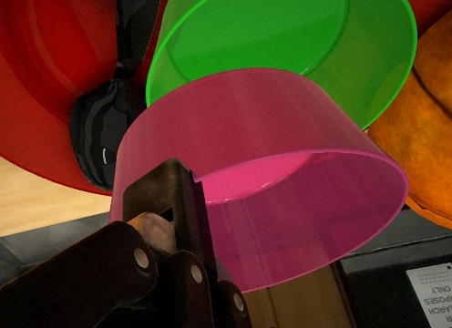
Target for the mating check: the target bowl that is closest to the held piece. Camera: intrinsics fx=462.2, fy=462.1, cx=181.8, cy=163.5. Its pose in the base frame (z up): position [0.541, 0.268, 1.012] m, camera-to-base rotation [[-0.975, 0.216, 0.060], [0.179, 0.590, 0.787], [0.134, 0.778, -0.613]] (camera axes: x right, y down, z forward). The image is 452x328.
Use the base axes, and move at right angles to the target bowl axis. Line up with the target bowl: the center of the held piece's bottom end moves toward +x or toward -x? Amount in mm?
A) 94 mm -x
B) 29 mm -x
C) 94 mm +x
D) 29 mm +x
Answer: B
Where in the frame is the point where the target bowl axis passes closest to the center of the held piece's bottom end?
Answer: [289, 114]
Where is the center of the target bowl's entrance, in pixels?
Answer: [279, 88]
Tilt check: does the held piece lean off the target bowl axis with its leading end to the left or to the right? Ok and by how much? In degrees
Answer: 3° left
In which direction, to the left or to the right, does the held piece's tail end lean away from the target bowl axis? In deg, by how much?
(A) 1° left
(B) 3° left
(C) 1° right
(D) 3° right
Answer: D
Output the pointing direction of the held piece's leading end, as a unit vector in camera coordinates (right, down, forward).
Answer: [-0.20, -0.81, 0.55]
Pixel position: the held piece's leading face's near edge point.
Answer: [194, 76]
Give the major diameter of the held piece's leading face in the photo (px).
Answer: 216
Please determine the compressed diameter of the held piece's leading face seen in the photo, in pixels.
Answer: 124
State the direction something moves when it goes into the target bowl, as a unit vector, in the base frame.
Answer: [0.00, 0.00, -1.00]
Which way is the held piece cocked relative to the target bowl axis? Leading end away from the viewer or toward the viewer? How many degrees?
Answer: 5° toward
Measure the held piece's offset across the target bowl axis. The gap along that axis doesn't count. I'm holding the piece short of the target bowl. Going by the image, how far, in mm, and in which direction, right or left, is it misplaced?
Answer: 31 mm, left
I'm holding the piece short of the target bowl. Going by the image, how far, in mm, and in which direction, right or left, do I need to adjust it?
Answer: 31 mm, right
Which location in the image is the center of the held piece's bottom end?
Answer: [224, 144]
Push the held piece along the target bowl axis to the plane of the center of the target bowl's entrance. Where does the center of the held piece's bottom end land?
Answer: [217, 118]
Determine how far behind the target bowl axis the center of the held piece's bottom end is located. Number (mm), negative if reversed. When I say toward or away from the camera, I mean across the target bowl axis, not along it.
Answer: +6
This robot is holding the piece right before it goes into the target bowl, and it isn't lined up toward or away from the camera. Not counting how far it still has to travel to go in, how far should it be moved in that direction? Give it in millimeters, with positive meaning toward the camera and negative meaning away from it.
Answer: +6 mm
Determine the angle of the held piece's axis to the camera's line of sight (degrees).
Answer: 56
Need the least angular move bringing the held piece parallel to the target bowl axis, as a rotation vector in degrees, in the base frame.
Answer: [5, 3, 0]
